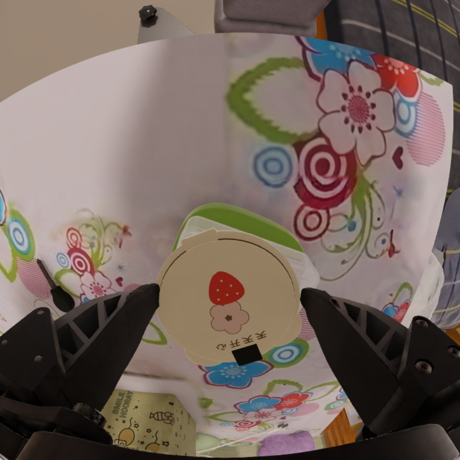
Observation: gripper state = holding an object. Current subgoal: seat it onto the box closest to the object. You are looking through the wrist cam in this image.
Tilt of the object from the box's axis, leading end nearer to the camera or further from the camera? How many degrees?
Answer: 15 degrees further
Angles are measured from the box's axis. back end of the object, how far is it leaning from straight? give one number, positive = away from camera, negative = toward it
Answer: -15°
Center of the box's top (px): (241,292)
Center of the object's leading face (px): (229,306)
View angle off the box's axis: 39 degrees
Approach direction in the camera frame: [-0.02, -0.40, 0.92]
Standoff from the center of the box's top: 12.3 mm
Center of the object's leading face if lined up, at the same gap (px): (242,306)
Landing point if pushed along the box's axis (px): (229,292)
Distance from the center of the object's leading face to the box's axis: 7.2 mm
